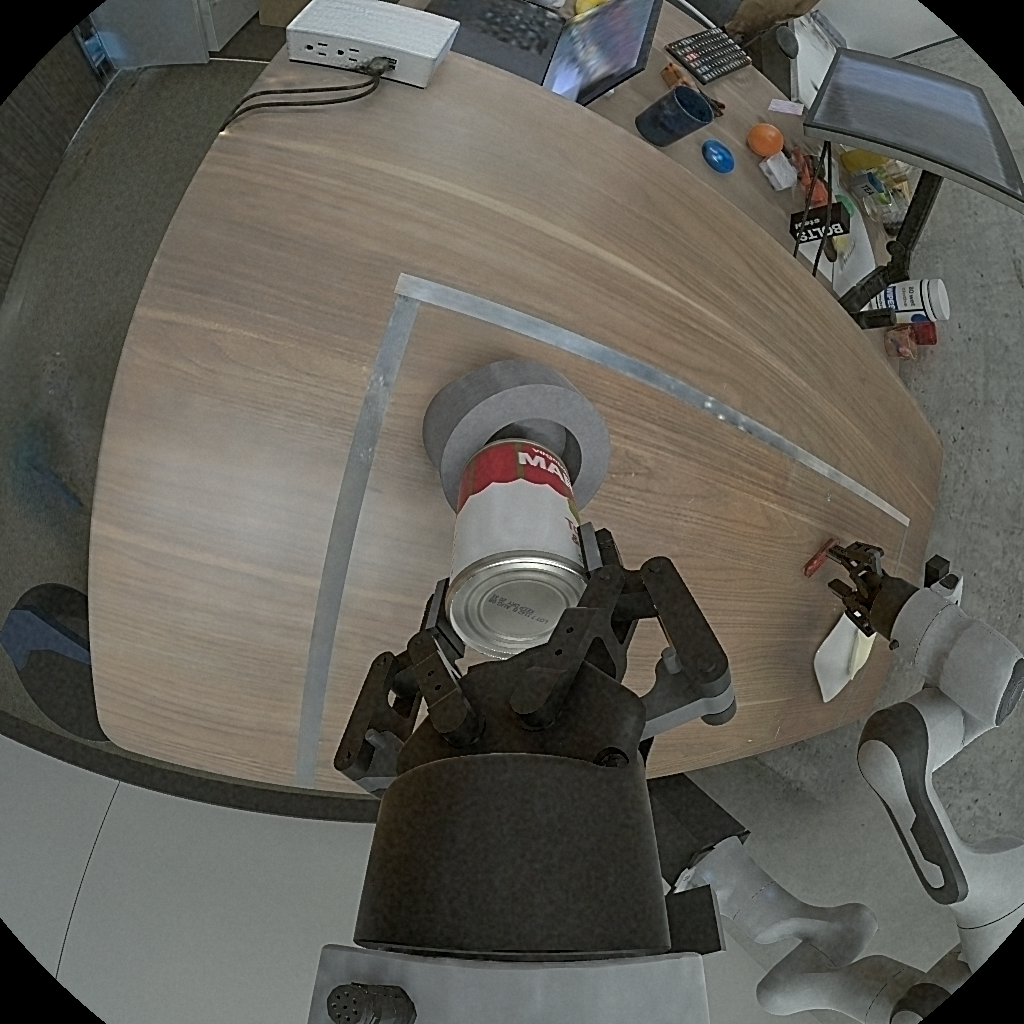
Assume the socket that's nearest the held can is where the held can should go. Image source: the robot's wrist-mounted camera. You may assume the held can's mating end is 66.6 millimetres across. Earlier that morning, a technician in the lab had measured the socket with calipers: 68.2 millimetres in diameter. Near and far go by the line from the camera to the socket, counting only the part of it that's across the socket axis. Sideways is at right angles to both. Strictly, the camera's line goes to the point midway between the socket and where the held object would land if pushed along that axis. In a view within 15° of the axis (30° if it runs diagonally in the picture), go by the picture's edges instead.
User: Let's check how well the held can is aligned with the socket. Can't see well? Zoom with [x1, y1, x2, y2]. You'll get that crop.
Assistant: [360, 320, 730, 690]
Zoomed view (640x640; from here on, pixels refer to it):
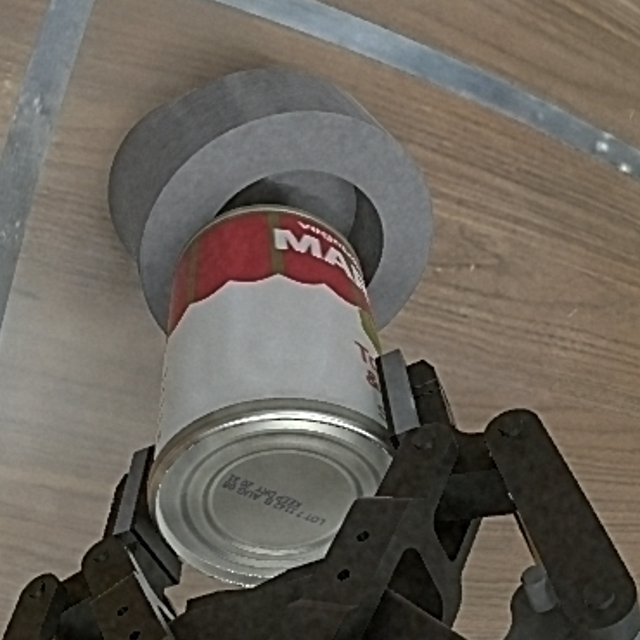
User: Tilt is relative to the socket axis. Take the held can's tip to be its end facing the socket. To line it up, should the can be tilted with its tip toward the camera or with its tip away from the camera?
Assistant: Tilt it 6° with its tip toward the camera.
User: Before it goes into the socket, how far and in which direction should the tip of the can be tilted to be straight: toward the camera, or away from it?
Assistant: 6° toward the camera
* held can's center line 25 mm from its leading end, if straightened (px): [286, 331]
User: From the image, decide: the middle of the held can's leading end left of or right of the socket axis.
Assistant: left
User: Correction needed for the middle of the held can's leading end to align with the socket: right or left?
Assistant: right
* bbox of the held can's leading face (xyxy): [173, 203, 362, 364]
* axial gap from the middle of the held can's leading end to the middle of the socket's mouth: 0.8 cm
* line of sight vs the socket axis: 35 degrees
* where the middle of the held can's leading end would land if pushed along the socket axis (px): [262, 276]
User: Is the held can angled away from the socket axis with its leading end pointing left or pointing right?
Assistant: right
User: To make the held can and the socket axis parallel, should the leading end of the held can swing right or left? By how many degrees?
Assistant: 10 degrees left
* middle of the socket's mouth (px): [293, 256]
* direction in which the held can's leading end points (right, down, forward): [-0.03, -0.58, 0.81]
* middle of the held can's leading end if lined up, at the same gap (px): [299, 267]
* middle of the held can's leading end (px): [267, 288]
